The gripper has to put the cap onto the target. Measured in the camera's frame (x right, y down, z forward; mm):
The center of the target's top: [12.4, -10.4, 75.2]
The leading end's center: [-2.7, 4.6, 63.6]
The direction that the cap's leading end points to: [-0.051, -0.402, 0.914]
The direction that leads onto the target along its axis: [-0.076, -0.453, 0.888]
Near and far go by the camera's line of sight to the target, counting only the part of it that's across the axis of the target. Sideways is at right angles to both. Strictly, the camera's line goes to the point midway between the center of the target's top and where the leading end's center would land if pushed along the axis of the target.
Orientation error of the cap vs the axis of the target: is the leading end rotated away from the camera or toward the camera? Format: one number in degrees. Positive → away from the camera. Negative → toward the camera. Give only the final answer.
4
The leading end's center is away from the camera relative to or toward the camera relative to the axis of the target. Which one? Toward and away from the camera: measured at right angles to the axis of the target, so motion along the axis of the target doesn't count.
Away
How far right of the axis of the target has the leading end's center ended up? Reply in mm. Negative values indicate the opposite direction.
-18
